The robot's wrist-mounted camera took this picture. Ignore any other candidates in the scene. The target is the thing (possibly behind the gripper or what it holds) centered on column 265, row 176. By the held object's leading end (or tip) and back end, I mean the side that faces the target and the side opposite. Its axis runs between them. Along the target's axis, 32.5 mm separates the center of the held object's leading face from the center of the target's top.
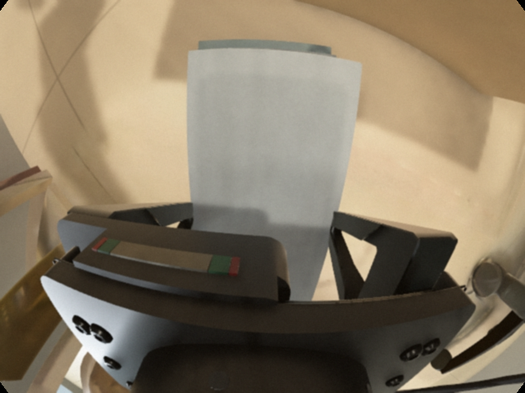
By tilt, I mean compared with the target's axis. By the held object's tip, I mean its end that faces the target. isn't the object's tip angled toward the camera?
yes
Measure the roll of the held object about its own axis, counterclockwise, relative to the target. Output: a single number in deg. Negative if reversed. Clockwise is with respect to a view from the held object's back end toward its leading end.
-1.2
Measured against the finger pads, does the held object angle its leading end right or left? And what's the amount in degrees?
Can't tell exactly from this view: somewhere between 47.0 deg left and 16.0 deg right. A closer look or another angle would help.
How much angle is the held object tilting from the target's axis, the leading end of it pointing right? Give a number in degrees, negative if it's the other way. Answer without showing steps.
1.0
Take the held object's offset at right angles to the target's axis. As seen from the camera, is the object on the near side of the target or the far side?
far
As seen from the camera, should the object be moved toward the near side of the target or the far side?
near
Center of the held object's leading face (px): (263, 217)
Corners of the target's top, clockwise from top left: (206, 48), (337, 54), (309, 275), (212, 270)
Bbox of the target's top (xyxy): [206, 48, 337, 275]
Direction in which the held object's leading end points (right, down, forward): [0.05, -0.43, 0.90]
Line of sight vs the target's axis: 16.8 deg
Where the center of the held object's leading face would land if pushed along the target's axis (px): (264, 195)
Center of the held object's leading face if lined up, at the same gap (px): (265, 193)
